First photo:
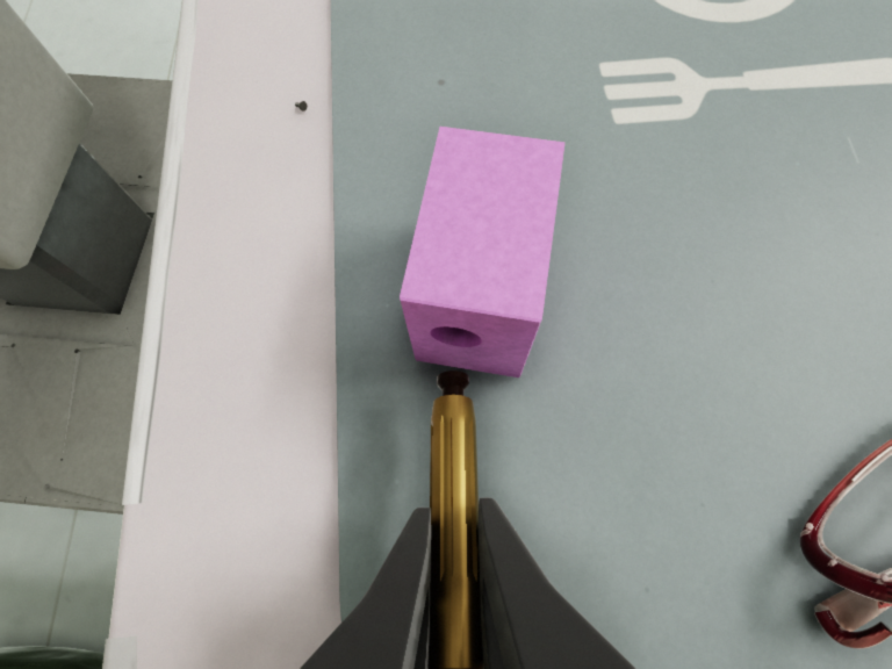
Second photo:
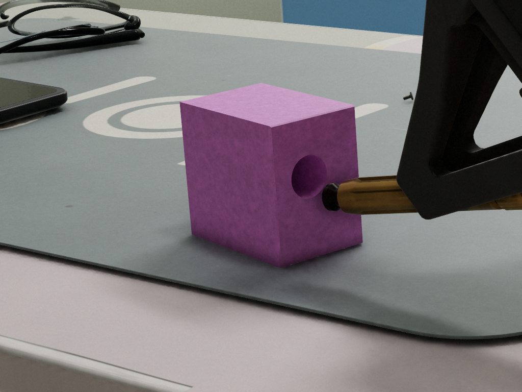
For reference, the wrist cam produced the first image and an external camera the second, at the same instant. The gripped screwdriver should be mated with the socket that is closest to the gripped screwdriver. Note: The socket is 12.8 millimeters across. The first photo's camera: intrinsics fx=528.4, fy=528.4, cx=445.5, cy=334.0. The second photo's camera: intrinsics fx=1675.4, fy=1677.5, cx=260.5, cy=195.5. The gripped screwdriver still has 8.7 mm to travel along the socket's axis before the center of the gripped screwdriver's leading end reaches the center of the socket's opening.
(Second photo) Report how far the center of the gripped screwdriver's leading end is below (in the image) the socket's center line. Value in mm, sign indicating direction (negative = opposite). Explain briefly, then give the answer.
Leading end at (330, 197), socket at (309, 176)
Gap along the axis ≈ 8.7 mm
Pushed straight in, it lands at (312, 191)
Its miss has a component of 13.5 px down in the image
Scale that way ≈ 3.45 px/mm
Offset = 13.5 / 3.45 = 3.9 mm
Answer: 3.9
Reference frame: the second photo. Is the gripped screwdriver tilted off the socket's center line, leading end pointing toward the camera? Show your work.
Leading end at (330, 197)
20 mm back along its center line: (382, 194)
If it were straight, that would be at (374, 211)
The difference has a component of 4.5 px away from the camera
At about 2.71 px/mm, that's 4.5 / 2.71 = 1.7 mm
Its back end leans asin(1.7 / 20) = 5° that way, so its leading end points toward the camera
Answer: Yes
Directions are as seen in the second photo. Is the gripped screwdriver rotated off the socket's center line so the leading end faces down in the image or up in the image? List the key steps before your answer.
Leading end at (330, 197)
20 mm back along its center line: (382, 194)
If it were straight, that would be at (374, 211)
The difference has a component of 18.0 px up in the image
At about 3.61 px/mm, that's 18.0 / 3.61 = 5.0 mm
Its back end leans asin(5.0 / 20) = 14° that way, so its leading end points down in the image
Answer: Down
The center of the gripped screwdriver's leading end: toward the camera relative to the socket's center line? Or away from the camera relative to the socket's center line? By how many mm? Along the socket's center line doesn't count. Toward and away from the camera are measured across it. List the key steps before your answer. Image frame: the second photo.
The second photo: leading end at (330, 197), socket at (309, 176)
The first photo: leading end at (452, 377), socket at (455, 337)
Let g be the gap along the axis, d the offset away from the second photo's camera, and s the offset downward in the second photo
s ≈ 3.9 mm
In the second photo it looks 7.6 mm out along the axis: 0.63 g + 0.78 d = 7.6
In the first photo it looks 9.8 mm out along the axis: 0.94 g + 0.13 d + 0.32 s = 9.8
Solving: g = 8.7 mm, d = 2.7 mm
Answer: 2.7 mm away
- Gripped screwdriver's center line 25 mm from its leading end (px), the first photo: (454, 477)
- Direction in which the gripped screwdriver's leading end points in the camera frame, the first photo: [0.00, -0.85, 0.52]
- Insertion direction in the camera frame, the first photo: [0.18, -0.92, 0.35]
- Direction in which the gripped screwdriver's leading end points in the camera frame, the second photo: [-0.69, 0.04, 0.72]
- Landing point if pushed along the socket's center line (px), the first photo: (459, 344)
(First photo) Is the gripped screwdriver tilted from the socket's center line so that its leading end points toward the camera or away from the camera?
Away
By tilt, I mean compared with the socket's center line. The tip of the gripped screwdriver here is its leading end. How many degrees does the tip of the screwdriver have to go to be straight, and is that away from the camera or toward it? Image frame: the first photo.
12°, toward the camera
